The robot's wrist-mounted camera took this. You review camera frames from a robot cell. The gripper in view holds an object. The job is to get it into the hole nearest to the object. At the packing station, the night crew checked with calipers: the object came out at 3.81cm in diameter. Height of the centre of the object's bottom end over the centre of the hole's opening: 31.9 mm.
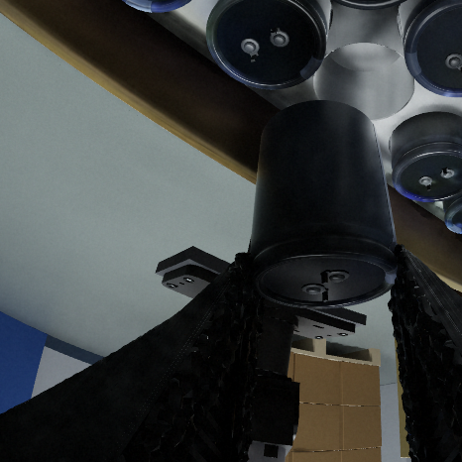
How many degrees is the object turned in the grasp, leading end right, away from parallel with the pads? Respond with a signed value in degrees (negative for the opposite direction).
-1
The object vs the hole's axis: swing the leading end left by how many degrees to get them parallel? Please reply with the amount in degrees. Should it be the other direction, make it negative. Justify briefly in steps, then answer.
Leading end at (319, 142)
50 mm back along its center line: (325, 286)
If it were straight, that would be at (299, 288)
The difference has a component of 25.4 px right
At about 4.0 px/mm, that's 25.4 / 4.0 = 6.4 mm
Its back end leans asin(6.4 / 50) = 7° that way, so its leading end points left
Answer: -7
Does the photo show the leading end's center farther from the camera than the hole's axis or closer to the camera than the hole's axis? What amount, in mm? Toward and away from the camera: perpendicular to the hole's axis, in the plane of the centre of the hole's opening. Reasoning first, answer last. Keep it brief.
Leading end at (319, 142), hole at (364, 85)
Gap along the axis ≈ 31.9 mm
Pushed straight in, it lands at (327, 80)
Its miss has a component of 2.5 px closer to the camera
Scale that way ≈ 1.98 px/mm
Offset = 2.5 / 1.98 = 1.3 mm
Answer: Closer, 1.3 mm
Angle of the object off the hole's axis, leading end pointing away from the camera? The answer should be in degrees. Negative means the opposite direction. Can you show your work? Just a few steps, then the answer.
If it were straight, the object would be seen about 49° from end-on
It's seen about 46° from end-on
Its back end leans 49 - 46 = 3° closer to the camera, so its leading end points farther from the camera
Answer: 3
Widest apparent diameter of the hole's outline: 100 px
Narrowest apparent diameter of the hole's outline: 77 px
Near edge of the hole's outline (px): (368, 43)
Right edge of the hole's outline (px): (414, 89)
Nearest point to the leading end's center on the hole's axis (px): (363, 147)
